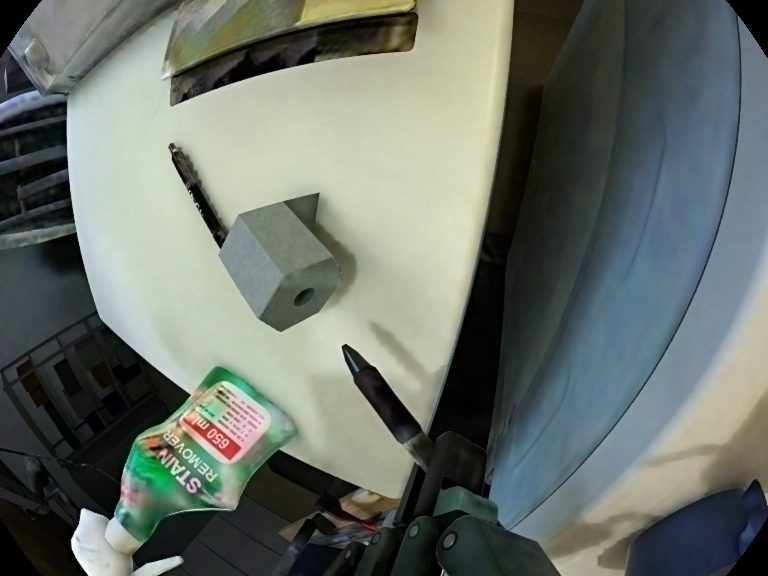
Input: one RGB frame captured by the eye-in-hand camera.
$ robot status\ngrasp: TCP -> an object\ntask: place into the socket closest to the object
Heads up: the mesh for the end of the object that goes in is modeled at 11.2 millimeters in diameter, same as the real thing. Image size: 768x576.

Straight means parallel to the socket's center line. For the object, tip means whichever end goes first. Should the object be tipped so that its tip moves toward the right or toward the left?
Its tip should move toward the left.

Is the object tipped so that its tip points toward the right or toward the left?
Its tip points toward the right.

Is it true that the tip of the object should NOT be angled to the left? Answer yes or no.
no

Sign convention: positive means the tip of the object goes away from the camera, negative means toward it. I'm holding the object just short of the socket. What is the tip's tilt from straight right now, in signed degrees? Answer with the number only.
4

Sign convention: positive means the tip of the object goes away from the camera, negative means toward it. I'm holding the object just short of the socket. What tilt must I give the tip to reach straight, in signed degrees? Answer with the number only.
-4
